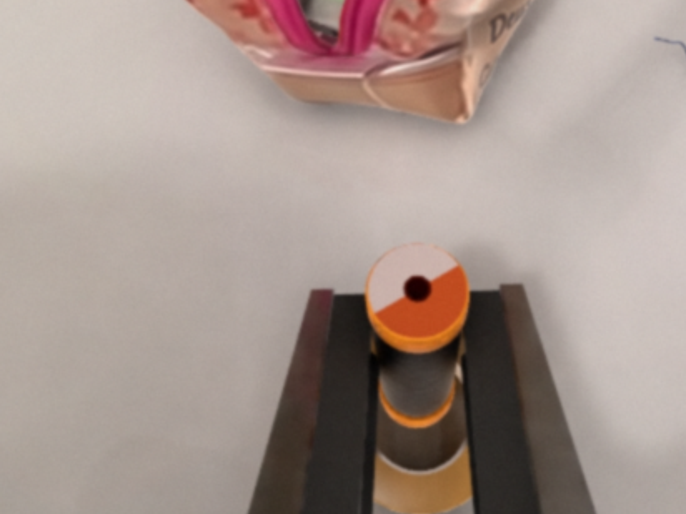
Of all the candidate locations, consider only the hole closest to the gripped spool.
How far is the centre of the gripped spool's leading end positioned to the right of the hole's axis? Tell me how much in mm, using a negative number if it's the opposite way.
-0.1
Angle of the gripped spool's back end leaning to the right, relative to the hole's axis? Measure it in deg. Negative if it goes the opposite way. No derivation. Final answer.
0
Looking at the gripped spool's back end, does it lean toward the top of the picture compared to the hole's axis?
Yes
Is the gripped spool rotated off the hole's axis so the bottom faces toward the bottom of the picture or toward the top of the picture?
Down
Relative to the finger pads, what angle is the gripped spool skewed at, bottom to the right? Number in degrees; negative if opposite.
-2
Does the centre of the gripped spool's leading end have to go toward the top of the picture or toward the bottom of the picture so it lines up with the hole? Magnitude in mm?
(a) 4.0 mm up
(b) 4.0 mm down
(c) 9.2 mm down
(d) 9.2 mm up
b
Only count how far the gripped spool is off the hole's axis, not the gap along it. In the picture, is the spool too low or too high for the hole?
It's too high in the picture.
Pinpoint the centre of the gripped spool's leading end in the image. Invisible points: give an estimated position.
(416, 388)
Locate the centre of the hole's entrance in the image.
(417, 407)
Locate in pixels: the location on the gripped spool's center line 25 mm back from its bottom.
(416, 353)
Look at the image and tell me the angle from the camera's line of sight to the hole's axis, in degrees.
2
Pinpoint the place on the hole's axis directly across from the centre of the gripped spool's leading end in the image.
(417, 406)
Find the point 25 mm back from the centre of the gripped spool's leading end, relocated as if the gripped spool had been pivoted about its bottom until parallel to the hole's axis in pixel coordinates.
(416, 381)
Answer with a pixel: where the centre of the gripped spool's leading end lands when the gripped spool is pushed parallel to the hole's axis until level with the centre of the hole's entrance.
(416, 389)
